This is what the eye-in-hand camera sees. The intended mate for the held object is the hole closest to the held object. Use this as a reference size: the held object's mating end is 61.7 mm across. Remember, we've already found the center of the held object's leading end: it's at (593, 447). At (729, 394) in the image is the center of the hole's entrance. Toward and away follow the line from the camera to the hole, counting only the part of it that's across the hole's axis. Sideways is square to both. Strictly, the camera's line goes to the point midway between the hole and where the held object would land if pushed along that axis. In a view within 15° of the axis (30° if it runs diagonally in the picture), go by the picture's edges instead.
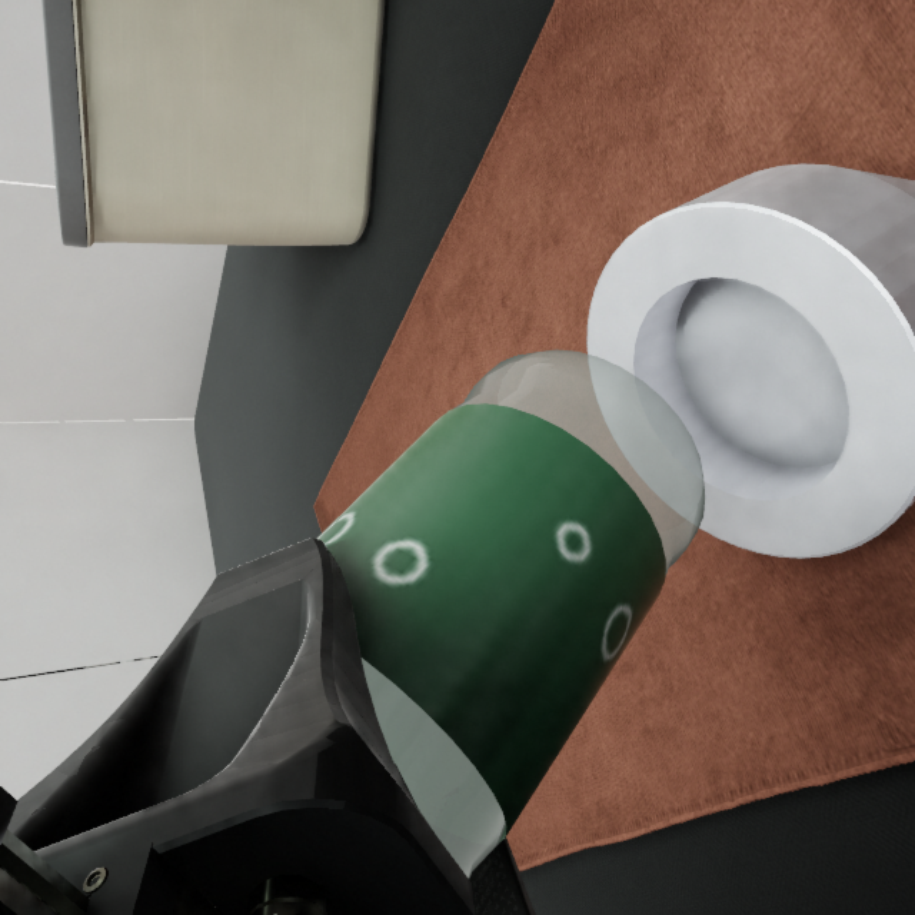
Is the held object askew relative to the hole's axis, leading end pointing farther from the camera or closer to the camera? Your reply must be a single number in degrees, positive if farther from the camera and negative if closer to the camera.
1

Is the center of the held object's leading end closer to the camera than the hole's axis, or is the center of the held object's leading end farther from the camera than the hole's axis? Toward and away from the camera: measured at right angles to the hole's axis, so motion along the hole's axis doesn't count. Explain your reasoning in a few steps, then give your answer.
Leading end at (593, 447), hole at (729, 394)
Gap along the axis ≈ 41.6 mm
Pushed straight in, it lands at (695, 381)
Its miss has a component of 20.6 px farther from the camera
Scale that way ≈ 2.92 px/mm
Offset = 20.6 / 2.92 = 7.1 mm
Final answer: farther

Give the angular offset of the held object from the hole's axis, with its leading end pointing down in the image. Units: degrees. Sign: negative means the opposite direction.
-14

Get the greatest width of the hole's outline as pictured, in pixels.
245

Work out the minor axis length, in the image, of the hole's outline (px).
190

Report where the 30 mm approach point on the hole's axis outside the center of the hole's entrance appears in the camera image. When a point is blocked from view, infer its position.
(658, 443)

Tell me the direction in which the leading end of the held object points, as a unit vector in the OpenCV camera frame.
[0.58, -0.61, 0.53]

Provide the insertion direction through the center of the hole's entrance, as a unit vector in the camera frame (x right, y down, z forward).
[0.75, -0.44, 0.50]

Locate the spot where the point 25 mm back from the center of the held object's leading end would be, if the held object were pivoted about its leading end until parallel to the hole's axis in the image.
(520, 495)
